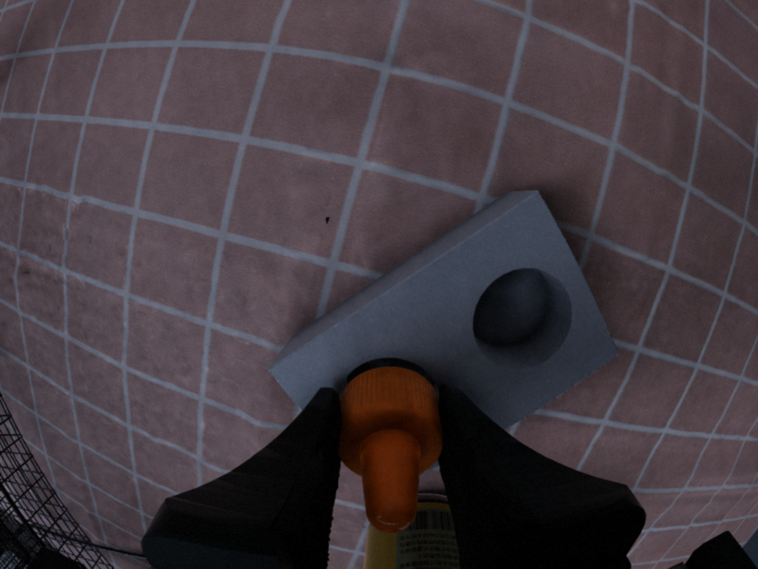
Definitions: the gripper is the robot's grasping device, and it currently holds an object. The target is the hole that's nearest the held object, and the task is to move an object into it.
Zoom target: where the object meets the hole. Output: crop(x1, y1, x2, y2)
crop(240, 270, 520, 550)
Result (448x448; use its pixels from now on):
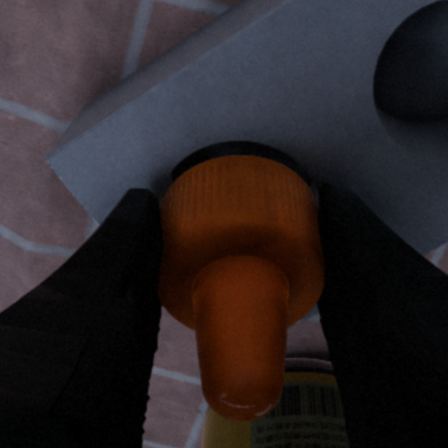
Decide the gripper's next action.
Tilt the object's tail end 4 degrees left and 7 degrees towards the camera, pivoting on its leading end. Then guide it straight in.
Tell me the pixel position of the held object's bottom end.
x=238, y=219
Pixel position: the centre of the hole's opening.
x=239, y=214
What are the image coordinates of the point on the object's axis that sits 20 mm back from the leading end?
x=241, y=290
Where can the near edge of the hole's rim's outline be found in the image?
x=243, y=140
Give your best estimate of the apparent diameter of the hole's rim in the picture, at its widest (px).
162 px
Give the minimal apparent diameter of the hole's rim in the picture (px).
137 px
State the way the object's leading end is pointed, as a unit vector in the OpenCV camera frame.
[0.00, -0.34, 0.94]
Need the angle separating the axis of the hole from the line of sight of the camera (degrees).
31 degrees
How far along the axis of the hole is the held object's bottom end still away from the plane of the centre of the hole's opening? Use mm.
2.3 mm
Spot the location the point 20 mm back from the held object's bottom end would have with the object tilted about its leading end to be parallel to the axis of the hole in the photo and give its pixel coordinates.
x=234, y=278
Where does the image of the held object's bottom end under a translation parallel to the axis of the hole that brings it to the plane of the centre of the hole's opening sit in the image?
x=239, y=213
